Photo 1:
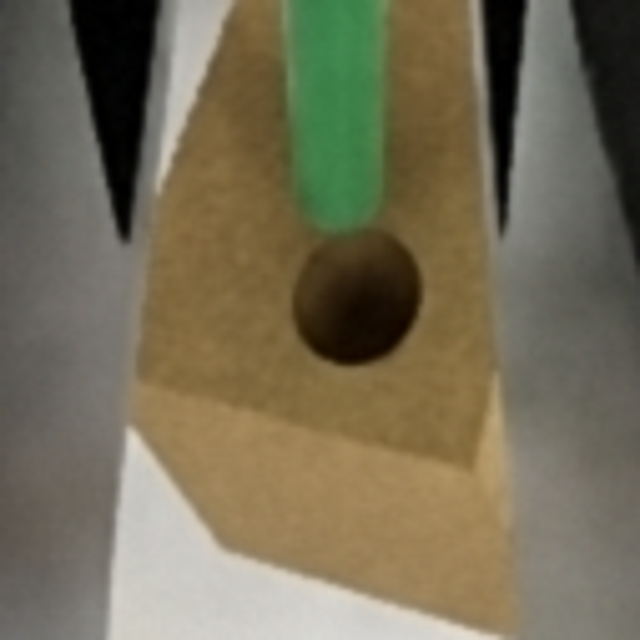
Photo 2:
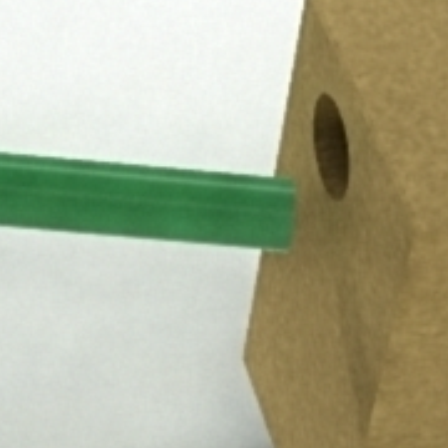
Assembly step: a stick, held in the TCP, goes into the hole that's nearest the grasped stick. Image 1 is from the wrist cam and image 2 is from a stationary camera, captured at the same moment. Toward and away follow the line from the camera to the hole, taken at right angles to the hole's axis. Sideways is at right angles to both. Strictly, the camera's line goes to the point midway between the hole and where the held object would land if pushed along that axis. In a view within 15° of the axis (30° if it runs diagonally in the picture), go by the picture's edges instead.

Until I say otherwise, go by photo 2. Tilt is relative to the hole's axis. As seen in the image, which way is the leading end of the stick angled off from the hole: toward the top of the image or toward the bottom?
bottom

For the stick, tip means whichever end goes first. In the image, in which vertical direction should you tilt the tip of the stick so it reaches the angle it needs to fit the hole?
Up

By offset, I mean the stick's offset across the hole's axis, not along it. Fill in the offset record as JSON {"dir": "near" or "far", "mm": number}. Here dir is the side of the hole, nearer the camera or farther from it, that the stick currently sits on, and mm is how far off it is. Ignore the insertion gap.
{"dir": "far", "mm": 3.6}

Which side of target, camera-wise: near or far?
Far.

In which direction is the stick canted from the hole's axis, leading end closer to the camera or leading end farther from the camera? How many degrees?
10 degrees closer

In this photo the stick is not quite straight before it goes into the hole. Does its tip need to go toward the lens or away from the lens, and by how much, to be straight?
Away from the lens, 10°

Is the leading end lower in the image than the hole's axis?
Yes

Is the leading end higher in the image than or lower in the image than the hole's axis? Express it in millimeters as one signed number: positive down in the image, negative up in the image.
6.7

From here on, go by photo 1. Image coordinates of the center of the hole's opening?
(356, 295)

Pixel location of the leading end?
(338, 186)

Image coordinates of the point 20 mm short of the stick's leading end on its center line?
(337, 78)

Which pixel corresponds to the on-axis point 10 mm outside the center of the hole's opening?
(325, 237)

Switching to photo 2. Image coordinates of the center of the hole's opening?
(330, 147)

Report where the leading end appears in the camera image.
(290, 215)

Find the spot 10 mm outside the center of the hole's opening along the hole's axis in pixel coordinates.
(243, 159)

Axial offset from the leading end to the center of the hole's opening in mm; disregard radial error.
4.6 mm

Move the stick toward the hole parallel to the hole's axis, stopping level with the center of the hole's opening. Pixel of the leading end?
(330, 209)

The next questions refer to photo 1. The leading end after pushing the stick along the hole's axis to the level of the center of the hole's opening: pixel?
(351, 212)

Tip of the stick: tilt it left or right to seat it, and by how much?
Right by 11°

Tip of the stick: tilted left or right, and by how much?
Left by 11°
